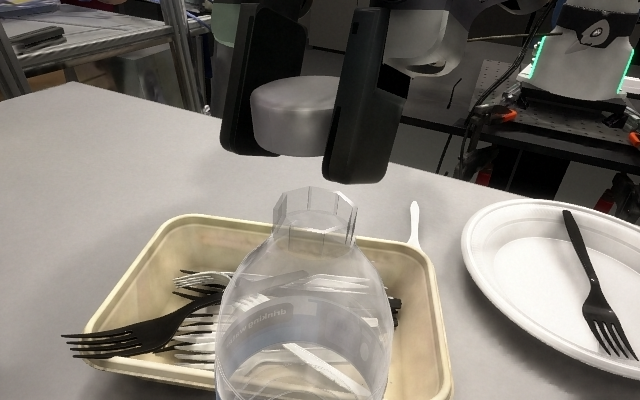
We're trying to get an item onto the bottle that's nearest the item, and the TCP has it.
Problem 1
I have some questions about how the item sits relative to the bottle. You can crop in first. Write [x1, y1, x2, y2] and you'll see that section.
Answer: [180, 60, 420, 300]
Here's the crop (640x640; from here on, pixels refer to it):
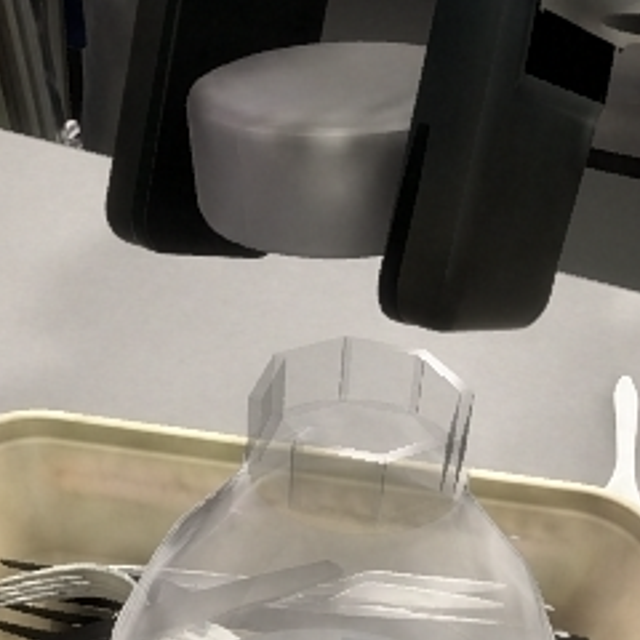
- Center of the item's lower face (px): (348, 199)
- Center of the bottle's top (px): (363, 394)
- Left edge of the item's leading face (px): (200, 202)
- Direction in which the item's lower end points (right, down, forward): [0.03, 0.86, 0.52]
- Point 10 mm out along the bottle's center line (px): (371, 312)
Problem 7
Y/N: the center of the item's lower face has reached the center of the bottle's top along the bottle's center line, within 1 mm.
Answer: No
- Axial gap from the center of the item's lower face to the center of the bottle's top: 20.4 mm
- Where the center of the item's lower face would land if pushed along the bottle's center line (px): (335, 372)
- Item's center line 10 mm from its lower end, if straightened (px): (355, 102)
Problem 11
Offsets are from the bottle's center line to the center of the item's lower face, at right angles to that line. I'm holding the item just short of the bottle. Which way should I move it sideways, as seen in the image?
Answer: Right.
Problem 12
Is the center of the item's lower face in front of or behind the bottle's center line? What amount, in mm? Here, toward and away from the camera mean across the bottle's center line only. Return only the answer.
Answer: Behind, 3.8 mm
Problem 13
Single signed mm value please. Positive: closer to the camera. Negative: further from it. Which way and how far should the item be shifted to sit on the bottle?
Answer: 3.8
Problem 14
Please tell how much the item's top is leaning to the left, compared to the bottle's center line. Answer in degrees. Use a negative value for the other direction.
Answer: +6
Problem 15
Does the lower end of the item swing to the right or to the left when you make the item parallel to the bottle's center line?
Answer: Left
